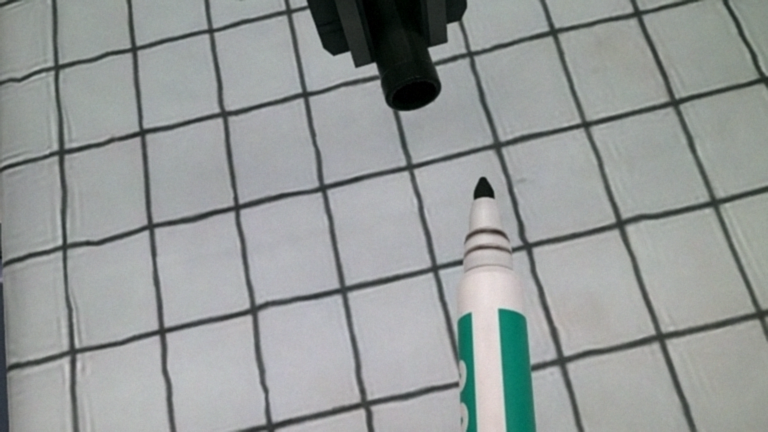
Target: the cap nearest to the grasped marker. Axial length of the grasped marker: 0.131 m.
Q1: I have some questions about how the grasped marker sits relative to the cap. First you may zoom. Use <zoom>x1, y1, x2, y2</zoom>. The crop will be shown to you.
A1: <zoom>320, 0, 620, 300</zoom>
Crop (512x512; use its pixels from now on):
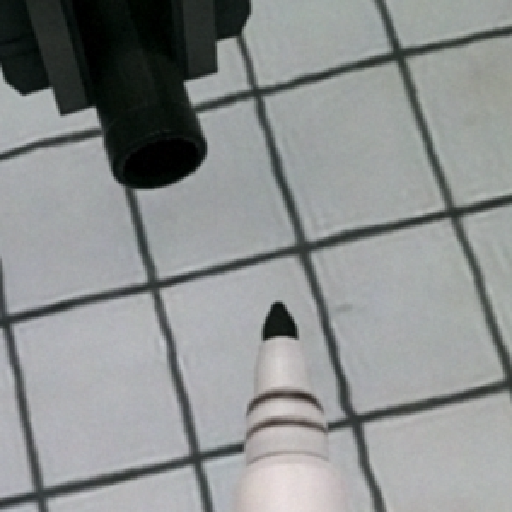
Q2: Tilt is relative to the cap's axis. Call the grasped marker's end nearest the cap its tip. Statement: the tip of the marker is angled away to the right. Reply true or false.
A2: true
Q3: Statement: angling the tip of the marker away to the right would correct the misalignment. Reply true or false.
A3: false
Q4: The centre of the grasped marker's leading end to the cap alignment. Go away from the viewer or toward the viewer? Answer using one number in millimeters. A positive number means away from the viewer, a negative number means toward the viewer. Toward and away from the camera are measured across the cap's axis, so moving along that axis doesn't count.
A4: +0.8
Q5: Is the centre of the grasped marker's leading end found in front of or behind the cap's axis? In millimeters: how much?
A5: 0.8 mm in front
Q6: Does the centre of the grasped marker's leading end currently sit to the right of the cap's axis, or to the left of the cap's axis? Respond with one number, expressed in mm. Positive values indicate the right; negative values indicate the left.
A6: +10.6
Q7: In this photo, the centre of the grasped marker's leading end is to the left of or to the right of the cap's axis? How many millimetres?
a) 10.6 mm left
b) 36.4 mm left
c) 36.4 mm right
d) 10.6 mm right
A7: d
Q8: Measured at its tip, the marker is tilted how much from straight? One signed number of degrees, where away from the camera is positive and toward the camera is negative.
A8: +9°
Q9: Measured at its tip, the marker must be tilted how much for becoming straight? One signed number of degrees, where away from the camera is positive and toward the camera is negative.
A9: -9°
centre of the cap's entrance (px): [160, 162]
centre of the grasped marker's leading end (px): [277, 303]
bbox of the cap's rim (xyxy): [122, 138, 198, 185]
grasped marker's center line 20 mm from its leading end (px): [285, 418]
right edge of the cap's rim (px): [198, 149]
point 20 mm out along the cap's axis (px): [193, 267]
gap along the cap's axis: 30.9 mm
